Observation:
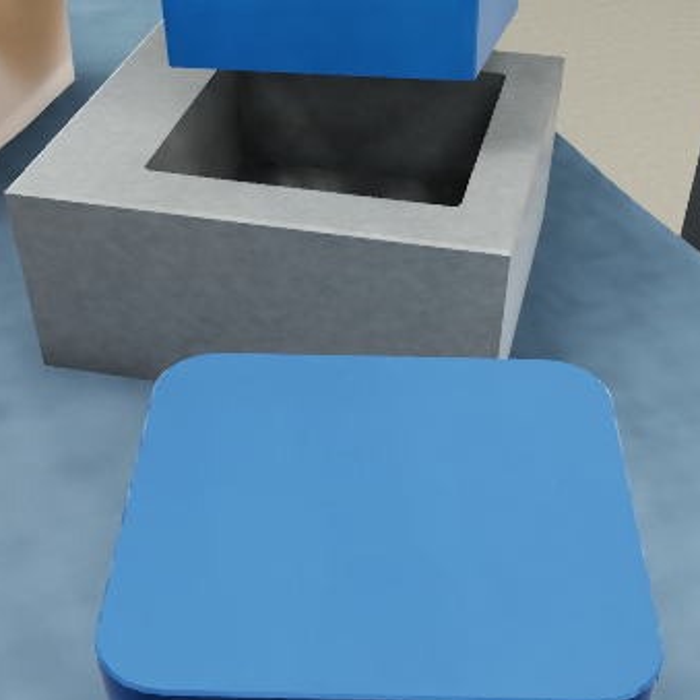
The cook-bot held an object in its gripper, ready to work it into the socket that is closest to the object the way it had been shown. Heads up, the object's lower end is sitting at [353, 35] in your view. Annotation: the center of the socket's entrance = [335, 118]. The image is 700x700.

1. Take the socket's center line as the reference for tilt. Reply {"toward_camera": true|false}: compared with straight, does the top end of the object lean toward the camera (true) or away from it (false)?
{"toward_camera": false}
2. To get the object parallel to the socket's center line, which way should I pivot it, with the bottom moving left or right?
Left
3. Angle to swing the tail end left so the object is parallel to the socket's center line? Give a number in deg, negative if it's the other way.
-2
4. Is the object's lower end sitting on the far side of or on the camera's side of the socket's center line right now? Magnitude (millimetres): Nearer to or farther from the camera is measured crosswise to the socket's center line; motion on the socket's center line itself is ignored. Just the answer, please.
20.8 mm to the far side
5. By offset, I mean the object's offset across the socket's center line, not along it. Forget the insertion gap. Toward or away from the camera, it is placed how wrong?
Too far away from the camera
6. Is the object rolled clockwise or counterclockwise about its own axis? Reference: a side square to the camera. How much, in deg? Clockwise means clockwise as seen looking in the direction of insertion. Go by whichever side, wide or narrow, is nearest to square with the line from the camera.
14 deg clockwise
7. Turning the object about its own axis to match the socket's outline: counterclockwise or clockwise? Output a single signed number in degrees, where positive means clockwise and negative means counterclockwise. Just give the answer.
-1
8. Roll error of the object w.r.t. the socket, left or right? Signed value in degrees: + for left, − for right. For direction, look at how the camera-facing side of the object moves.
1
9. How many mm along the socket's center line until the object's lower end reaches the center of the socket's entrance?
9.1 mm
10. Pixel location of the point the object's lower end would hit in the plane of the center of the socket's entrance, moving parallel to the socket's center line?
[353, 78]
